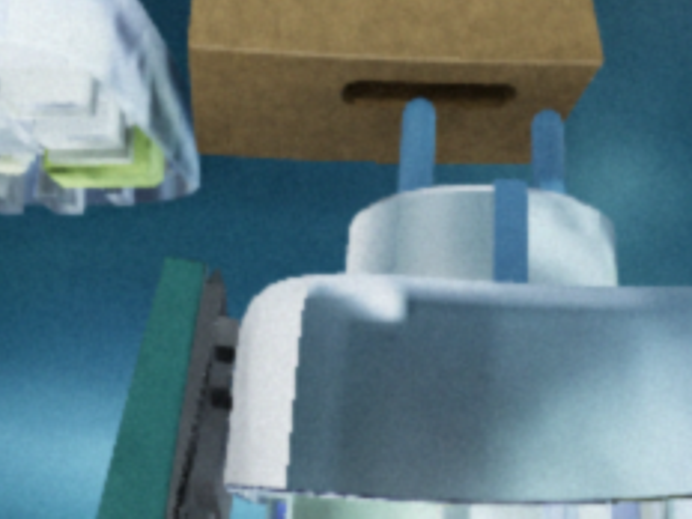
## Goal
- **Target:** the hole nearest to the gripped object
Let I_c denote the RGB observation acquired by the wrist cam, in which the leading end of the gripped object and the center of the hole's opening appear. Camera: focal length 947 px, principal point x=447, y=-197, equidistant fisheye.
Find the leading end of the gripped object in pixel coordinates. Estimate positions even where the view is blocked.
x=484, y=106
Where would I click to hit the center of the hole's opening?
x=430, y=95
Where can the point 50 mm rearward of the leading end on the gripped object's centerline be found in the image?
x=478, y=448
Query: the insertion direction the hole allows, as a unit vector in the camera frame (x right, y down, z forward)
[-0.07, -0.71, 0.70]
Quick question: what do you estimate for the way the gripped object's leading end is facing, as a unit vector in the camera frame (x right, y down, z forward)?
[0.03, -0.71, 0.70]
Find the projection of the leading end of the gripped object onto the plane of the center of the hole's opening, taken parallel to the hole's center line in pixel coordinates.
x=481, y=83
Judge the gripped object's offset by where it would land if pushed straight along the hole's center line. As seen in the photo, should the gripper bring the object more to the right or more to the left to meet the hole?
It should bring it more to the left.
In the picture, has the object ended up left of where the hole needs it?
No
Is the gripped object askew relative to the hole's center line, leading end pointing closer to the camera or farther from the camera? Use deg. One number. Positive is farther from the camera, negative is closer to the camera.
-0.3
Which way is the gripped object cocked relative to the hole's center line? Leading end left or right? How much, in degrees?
Right, 6.1°
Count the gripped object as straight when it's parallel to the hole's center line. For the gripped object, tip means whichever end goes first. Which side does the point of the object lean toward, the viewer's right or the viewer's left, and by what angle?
The viewer's right, 6.1°
